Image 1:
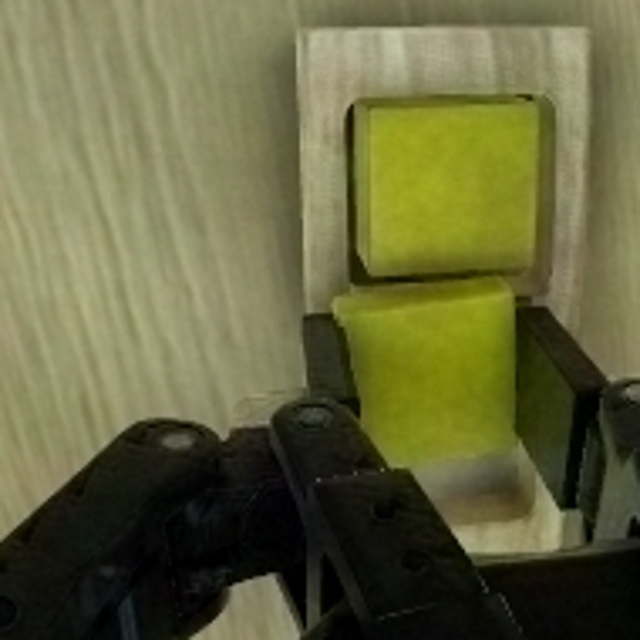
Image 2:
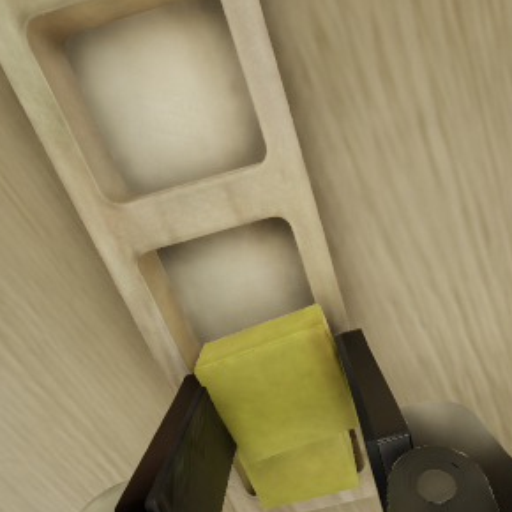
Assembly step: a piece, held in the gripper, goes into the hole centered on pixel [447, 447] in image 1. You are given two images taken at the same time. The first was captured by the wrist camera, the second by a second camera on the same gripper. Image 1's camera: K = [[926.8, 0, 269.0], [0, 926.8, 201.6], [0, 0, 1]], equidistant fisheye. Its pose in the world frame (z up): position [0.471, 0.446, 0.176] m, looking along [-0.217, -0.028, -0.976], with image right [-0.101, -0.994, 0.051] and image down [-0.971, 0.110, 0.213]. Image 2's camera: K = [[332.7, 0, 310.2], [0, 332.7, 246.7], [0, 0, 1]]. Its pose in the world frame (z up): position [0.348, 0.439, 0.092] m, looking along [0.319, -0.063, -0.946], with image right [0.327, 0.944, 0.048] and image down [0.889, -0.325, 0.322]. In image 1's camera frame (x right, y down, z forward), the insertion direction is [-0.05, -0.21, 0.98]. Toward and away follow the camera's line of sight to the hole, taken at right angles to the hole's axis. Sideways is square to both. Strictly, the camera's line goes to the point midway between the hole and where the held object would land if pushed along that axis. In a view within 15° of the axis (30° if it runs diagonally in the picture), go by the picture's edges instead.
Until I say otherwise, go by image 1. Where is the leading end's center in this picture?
(422, 363)
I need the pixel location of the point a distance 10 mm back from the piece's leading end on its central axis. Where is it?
(432, 384)
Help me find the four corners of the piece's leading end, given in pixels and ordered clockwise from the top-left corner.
(330, 295), (499, 272), (505, 425), (346, 449)
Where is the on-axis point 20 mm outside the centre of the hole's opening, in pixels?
(472, 497)
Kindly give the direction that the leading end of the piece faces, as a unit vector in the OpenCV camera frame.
[-0.03, -0.21, 0.98]
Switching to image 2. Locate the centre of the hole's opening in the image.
(235, 302)
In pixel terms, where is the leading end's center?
(283, 370)
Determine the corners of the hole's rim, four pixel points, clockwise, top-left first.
(131, 255), (287, 212), (327, 344), (191, 379)
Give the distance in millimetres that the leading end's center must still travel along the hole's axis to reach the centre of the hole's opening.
4.2 mm
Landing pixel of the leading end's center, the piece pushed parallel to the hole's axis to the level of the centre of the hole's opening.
(283, 359)
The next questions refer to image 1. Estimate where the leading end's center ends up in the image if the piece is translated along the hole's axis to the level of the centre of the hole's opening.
(417, 355)
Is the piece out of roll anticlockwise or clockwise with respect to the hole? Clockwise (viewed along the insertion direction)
Anticlockwise
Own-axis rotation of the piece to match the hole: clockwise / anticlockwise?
Clockwise
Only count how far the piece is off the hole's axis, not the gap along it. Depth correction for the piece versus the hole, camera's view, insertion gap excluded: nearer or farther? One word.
farther
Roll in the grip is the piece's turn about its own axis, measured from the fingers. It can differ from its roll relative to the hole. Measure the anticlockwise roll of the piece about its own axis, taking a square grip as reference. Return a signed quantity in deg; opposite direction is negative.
+5
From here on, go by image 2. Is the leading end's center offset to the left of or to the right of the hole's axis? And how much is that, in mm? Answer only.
Right, 15.1 mm
